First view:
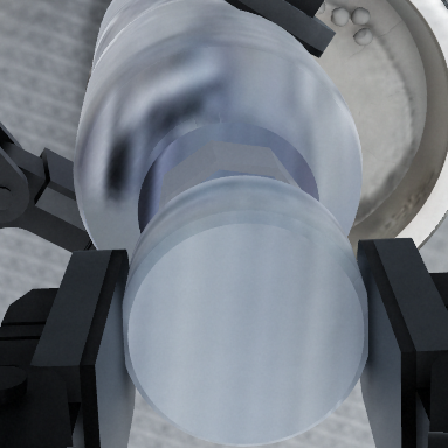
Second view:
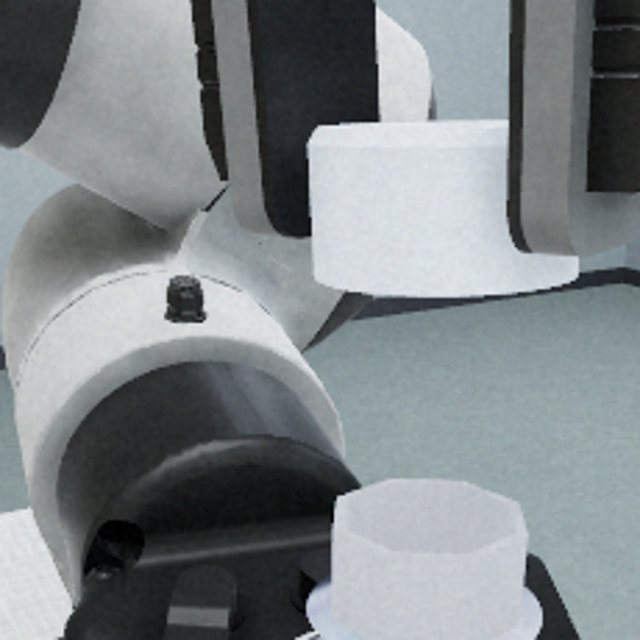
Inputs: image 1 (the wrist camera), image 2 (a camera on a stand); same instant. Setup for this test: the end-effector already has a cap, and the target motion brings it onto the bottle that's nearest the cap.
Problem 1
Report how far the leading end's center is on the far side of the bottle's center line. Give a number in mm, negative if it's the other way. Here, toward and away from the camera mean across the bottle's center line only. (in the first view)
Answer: -3

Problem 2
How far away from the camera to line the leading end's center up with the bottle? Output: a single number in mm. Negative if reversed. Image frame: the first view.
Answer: 3

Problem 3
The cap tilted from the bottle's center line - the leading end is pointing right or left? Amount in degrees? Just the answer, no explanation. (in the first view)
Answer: 4° right
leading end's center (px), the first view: [243, 286]
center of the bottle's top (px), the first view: [235, 236]
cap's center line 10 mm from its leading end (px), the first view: [245, 315]
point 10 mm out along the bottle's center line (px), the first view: [240, 257]
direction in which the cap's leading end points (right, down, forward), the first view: [-0.03, -0.21, 0.98]
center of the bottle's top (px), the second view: [429, 514]
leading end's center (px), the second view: [445, 273]
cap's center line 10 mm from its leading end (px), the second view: [445, 185]
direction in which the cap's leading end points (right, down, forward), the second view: [0.02, 0.93, 0.38]
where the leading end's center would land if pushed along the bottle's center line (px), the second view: [434, 504]
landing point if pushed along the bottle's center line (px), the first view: [227, 217]

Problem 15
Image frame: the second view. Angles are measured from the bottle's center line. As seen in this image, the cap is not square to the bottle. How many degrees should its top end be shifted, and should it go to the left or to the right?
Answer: 3 degrees, to the right

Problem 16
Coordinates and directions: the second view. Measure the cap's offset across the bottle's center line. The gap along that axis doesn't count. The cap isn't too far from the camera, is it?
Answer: Yes, it is.

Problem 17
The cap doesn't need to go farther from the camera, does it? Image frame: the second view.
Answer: No, it doesn't.
